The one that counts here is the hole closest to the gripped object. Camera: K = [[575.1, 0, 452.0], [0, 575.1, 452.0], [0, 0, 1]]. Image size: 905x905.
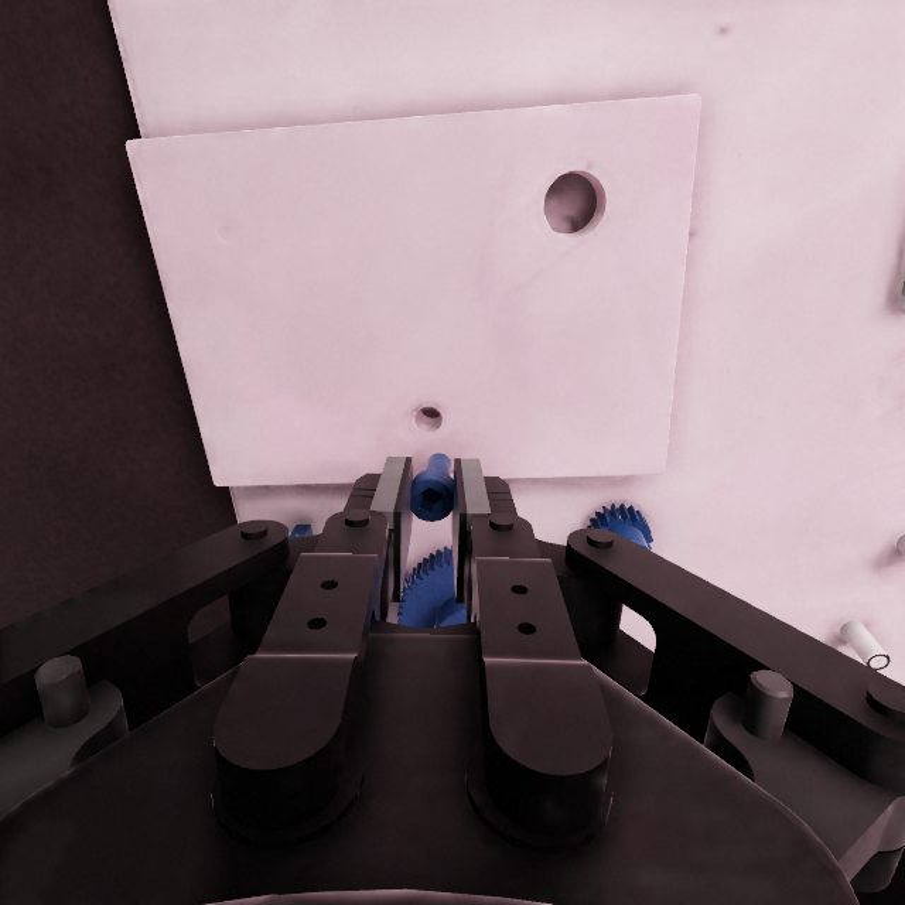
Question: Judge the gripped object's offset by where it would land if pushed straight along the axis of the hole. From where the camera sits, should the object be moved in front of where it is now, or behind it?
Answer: in front
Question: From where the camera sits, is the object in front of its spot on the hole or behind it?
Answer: behind
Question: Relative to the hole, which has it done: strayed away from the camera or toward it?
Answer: away
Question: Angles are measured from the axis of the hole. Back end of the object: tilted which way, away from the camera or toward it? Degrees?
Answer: Toward the camera, 5°
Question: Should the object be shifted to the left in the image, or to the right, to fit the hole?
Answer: It should be shifted to the left.
